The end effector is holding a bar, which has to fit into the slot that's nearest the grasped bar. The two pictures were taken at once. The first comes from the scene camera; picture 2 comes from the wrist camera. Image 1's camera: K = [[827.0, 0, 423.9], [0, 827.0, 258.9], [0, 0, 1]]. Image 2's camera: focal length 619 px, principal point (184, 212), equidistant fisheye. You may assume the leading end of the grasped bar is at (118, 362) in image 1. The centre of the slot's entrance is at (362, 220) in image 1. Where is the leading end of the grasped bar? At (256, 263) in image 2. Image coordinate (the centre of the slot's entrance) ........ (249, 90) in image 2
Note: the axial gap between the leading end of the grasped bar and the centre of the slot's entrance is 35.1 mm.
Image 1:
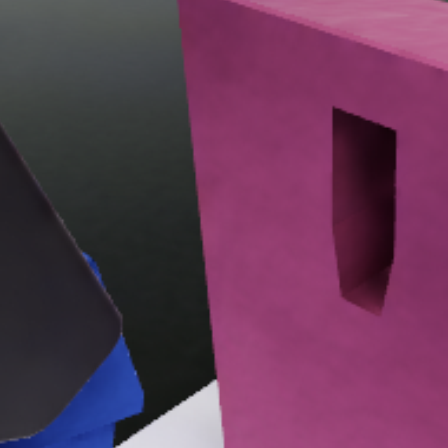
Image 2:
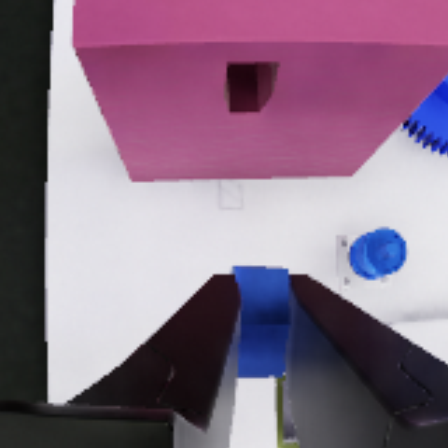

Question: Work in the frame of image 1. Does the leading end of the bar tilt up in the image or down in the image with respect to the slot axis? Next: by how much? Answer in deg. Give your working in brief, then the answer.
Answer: Leading end at (118, 362)
10 mm back along its center line: (13, 393)
If it were straight, that would be at (18, 420)
The difference has a component of 26.0 px up in the image
At about 11.86 px/mm, that's 26.0 / 11.86 = 2.2 mm
Its rear end leans asin(2.2 / 10) = 13° that way, so its leading end points down in the image
So: down, 13°

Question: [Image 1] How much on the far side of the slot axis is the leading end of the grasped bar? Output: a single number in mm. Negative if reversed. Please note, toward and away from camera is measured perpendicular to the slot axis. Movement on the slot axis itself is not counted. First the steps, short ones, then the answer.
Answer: Image 1: leading end at (118, 362), slot at (362, 220)
Image 2: leading end at (256, 263), slot at (249, 90)
Let g be the gap along the axis, d the offset away from image 1's camera, and s the offset downward in image 1
s ≈ -0.1 mm
In image 1 it looks 26.5 mm out along the axis: 0.75 g + 0.66 d = 26.5
In image 2 it looks -0.2 mm across the axis (right is positive): -0.79 d + 0.61 s = -0.2
Solving: g = 35.2 mm, d = 0.2 mm
So: 0.2

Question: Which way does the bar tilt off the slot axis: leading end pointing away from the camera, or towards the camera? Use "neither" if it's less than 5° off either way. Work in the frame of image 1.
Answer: away
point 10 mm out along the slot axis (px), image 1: (306, 253)
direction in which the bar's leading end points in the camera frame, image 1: [0.59, -0.16, 0.79]
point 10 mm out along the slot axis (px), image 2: (251, 136)
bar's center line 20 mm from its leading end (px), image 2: (258, 366)
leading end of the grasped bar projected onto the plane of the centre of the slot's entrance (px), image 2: (248, 90)
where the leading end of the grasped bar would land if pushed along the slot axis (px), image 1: (361, 220)
